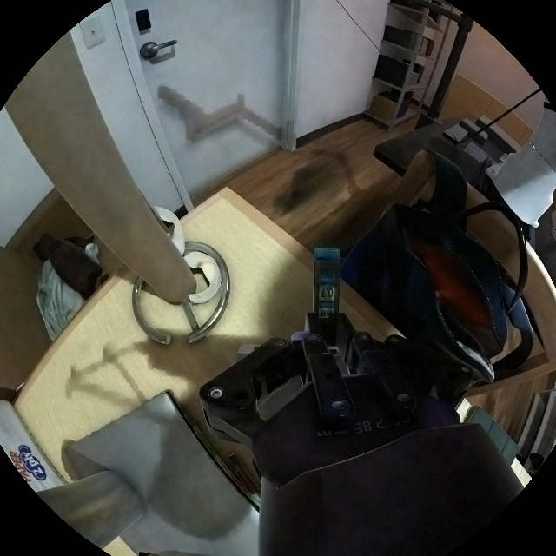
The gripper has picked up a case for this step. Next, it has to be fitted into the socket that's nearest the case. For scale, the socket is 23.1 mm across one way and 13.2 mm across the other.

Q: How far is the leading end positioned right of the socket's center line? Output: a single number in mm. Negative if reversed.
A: -0.7

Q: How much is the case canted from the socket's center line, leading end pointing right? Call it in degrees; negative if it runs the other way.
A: 1

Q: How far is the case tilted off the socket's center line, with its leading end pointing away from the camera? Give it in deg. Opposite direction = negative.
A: 2

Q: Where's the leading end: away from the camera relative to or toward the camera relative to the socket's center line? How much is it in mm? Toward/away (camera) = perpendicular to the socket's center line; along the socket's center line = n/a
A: Can't tell exactly from this view: somewhere between 3.0 mm toward and 8.0 mm away. A closer look or another angle would help.
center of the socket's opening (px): (324, 351)
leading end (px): (324, 344)
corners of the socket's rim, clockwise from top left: (309, 349), (336, 349), (340, 354), (311, 354)
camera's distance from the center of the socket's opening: 18.0 cm
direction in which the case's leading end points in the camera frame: [-0.01, 1.00, 0.01]
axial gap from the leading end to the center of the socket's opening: 6.3 mm
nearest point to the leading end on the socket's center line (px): (325, 344)
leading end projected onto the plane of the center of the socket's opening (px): (323, 352)
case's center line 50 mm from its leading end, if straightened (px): (328, 280)
